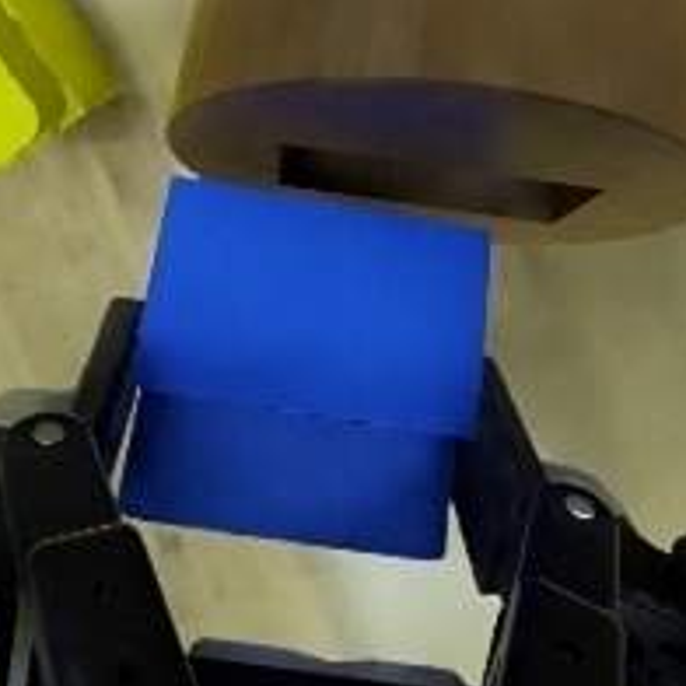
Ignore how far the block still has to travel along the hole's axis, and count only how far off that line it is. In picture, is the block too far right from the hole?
No

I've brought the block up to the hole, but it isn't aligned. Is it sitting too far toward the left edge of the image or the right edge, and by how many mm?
The left edge, 20.8 mm
